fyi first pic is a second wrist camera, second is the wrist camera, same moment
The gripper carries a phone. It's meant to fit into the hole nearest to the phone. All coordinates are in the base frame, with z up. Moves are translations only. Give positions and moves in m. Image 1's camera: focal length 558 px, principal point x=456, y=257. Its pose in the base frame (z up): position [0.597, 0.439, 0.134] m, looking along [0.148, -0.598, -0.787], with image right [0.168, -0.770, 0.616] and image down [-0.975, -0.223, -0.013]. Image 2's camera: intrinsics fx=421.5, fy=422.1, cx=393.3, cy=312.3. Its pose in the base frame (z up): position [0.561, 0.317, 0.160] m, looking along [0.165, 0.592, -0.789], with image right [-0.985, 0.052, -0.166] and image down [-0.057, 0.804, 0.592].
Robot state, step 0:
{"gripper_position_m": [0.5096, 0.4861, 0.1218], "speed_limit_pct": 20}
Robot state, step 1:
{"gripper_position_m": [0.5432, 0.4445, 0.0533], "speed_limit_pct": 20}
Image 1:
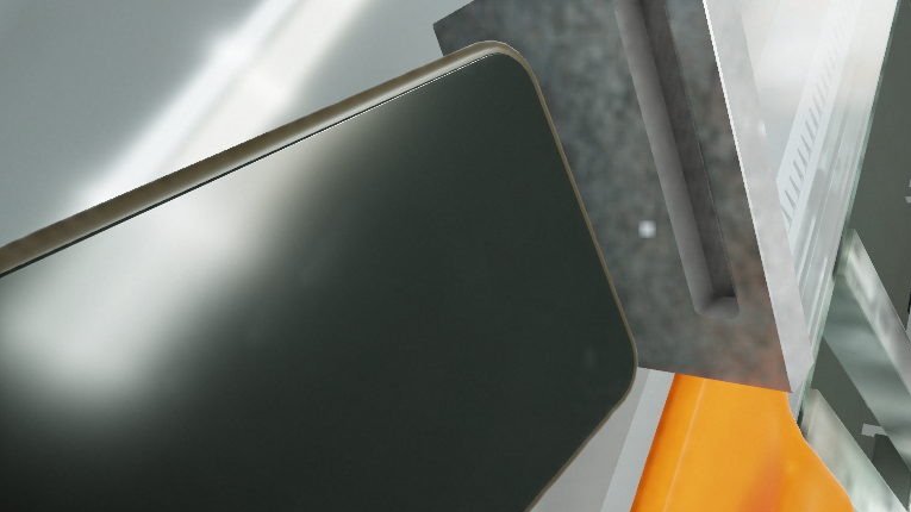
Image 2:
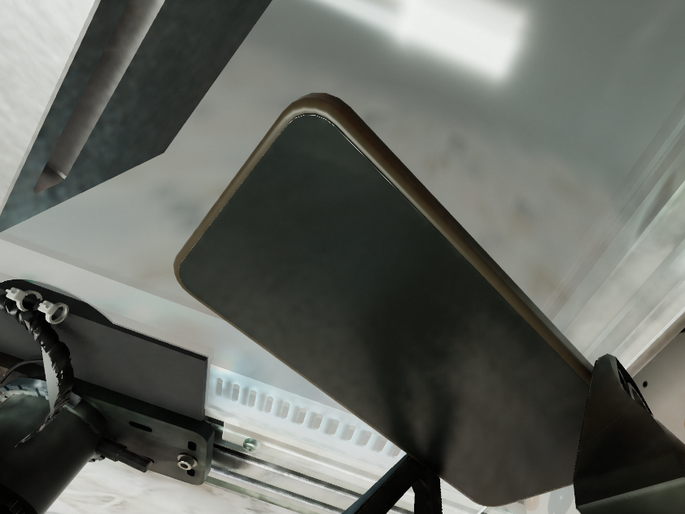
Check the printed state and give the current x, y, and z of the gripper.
[0.5432, 0.4445, 0.0533]
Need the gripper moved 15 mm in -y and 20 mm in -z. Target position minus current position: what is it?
[0.0000, -0.0150, -0.0200]
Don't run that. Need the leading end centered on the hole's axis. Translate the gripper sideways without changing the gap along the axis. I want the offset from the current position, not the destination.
[-0.0015, -0.0012, 0.0057]
